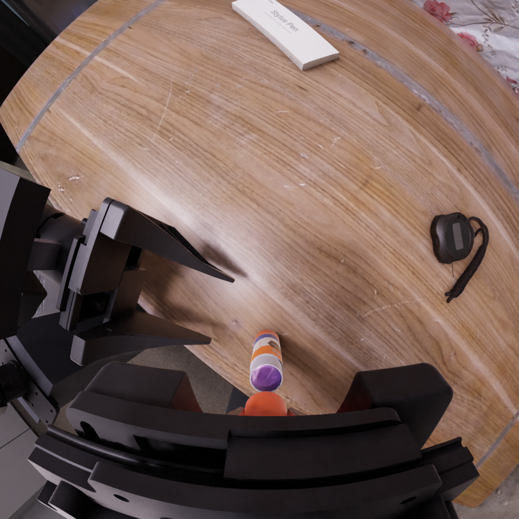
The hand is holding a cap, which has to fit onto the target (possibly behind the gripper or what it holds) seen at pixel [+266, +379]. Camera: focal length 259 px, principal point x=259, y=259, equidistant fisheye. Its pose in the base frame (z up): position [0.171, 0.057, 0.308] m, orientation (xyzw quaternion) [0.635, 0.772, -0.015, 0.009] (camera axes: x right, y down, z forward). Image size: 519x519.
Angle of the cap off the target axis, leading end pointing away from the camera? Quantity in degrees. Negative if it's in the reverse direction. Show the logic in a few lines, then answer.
If it were straight, the cap would be seen about 32° from end-on
It's seen about 31° from end-on
Its rear end leans 32 - 31 = 1° closer to the camera, so its leading end points farther from the camera
Answer: 1
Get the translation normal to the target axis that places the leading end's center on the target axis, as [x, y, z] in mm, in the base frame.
[-10.9, -2.0, 0.0]
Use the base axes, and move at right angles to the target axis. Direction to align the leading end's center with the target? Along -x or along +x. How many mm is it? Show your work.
Move right ≈ 0.0 mm, along [-0.18, 0.98, 0.00]
Move farther from the camera ≈ -11.0 mm, along [0.98, 0.18, 0.00]
x: 0.0 × -0.18 + -11.0 × 0.98 = -10.8 mm
Answer: 10.8 mm -x
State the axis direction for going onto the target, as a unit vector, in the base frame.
[0.00, 0.00, -1.00]
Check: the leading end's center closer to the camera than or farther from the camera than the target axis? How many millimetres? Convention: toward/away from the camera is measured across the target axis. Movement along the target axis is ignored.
11.0 mm farther
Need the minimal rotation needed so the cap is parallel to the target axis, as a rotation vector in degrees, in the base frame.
[0, 1, 0]
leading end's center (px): x=265, y=408
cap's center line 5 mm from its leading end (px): x=265, y=412
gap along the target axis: 24.3 mm
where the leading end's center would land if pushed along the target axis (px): x=266, y=391
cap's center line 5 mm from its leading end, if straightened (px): x=265, y=412
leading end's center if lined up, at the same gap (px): x=265, y=394
